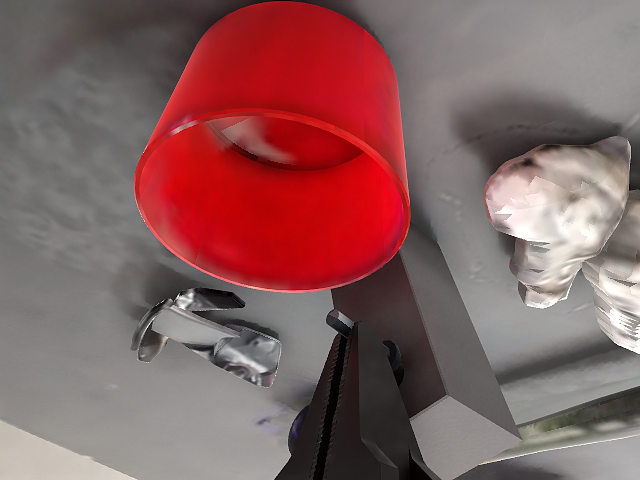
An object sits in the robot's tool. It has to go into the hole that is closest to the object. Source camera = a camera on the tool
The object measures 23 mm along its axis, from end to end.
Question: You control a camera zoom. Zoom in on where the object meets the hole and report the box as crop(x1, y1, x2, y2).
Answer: crop(270, 290, 440, 460)
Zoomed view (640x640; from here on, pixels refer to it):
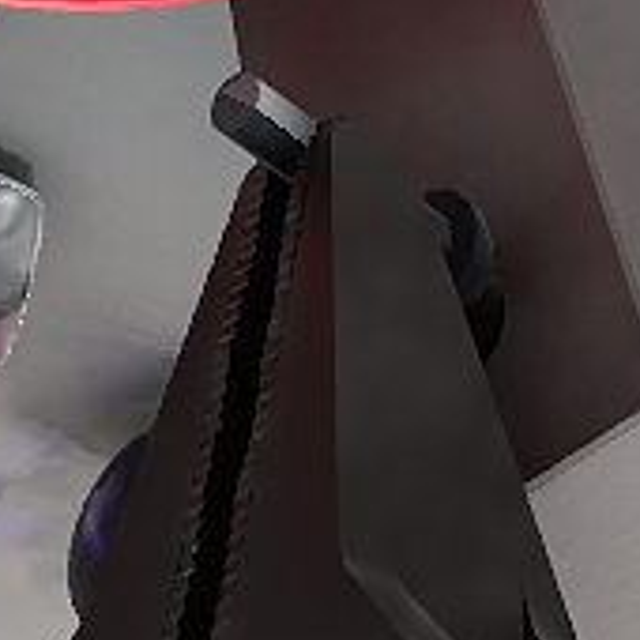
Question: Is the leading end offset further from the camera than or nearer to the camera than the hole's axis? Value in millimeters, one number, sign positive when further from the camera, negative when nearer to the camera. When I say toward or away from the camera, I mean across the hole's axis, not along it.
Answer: -0.2
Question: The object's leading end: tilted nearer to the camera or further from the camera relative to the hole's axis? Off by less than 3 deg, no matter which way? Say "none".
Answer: none
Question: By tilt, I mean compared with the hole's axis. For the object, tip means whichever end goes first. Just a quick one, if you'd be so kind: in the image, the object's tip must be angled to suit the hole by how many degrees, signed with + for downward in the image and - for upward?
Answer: -4°
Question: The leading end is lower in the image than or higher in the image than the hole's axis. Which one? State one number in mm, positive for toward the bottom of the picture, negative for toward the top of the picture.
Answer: -3.1
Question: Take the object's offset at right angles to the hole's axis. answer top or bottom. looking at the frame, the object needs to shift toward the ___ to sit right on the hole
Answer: bottom
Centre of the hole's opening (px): (454, 323)
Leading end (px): (466, 271)
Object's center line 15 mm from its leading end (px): (308, 155)
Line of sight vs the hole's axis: 48 deg
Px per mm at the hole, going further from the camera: 11.2
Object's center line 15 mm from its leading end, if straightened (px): (298, 170)
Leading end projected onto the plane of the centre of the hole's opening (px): (481, 280)
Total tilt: 4 deg
